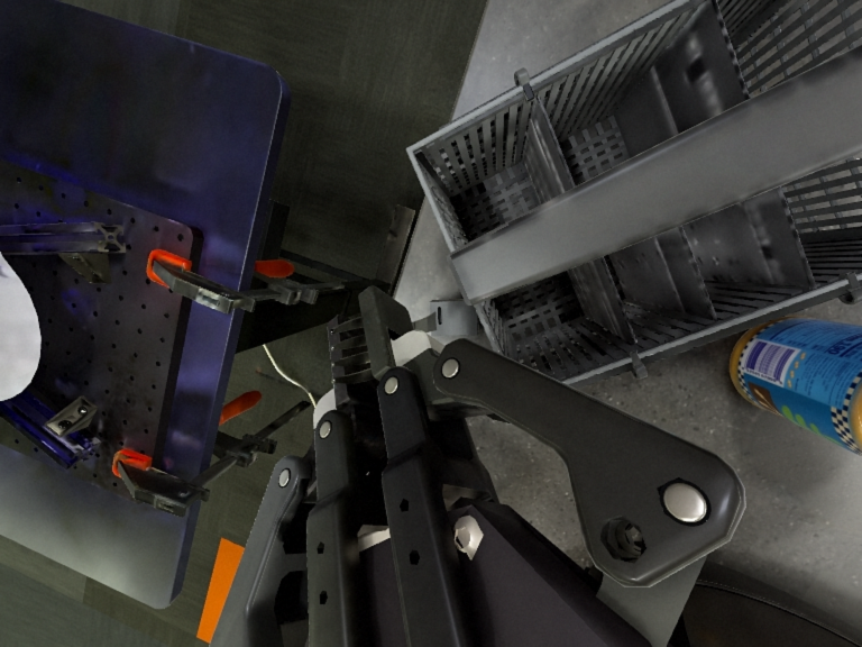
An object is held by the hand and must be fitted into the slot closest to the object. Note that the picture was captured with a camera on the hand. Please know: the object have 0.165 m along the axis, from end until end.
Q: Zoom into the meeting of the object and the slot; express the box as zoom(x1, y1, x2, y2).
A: zoom(380, 270, 500, 390)
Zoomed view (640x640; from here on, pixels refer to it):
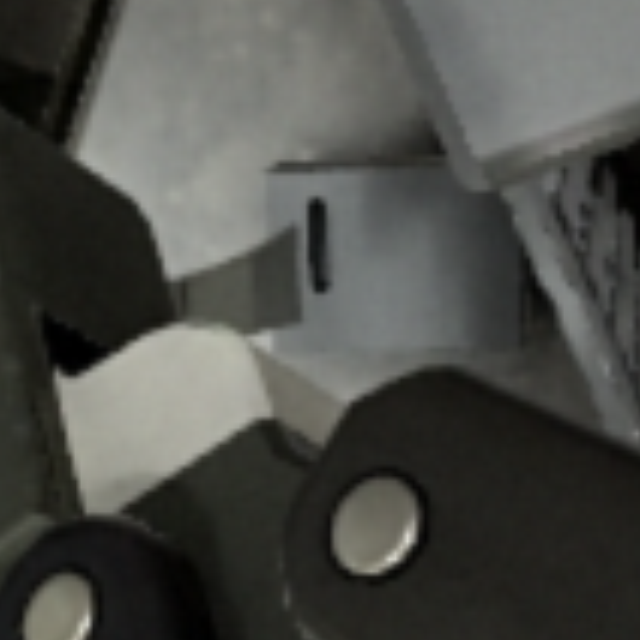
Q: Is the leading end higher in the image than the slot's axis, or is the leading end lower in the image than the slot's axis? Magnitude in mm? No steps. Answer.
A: Lower, 0.5 mm
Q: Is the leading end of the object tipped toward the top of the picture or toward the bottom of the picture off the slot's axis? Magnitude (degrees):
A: Down, 5°
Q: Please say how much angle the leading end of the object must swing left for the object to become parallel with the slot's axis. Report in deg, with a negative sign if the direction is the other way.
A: 1
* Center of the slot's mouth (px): (317, 245)
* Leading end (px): (294, 274)
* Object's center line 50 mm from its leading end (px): (221, 297)
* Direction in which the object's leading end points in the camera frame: [0.18, -0.06, 0.98]
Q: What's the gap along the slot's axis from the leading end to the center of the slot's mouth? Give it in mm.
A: Unclear when looking along the axis: about 9 to 39 mm. A side view would help.
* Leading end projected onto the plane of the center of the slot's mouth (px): (320, 248)
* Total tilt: 5°
